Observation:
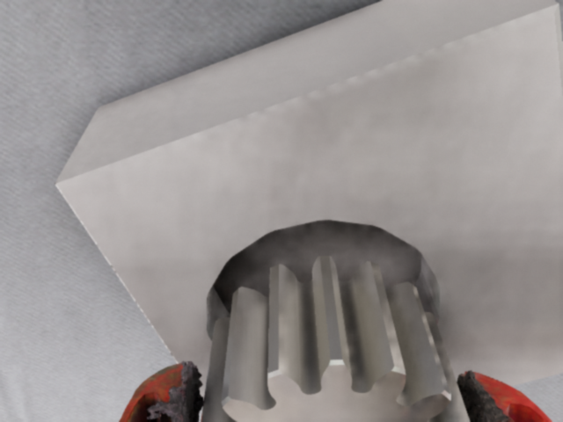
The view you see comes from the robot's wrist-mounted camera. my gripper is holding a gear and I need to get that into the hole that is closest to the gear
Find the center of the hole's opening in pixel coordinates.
(323, 317)
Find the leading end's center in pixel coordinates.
(324, 345)
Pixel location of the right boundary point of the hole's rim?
(441, 302)
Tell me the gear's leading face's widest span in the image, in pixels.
222 px
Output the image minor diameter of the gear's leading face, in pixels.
165 px
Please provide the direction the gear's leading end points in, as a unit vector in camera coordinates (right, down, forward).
[0.00, -0.51, 0.86]
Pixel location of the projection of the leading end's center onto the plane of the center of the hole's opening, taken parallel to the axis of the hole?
(321, 325)
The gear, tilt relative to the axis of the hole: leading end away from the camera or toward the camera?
Away
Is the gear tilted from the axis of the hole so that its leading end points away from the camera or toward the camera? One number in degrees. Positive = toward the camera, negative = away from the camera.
-2
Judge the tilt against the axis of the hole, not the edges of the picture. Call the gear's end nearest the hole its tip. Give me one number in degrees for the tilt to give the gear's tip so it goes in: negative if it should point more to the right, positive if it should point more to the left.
+2°
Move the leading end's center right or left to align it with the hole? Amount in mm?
Right, 0.6 mm
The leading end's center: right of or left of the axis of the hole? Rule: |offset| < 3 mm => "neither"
neither
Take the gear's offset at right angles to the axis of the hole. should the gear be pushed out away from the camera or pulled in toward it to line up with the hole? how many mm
pulled in toward the camera, 2.2 mm
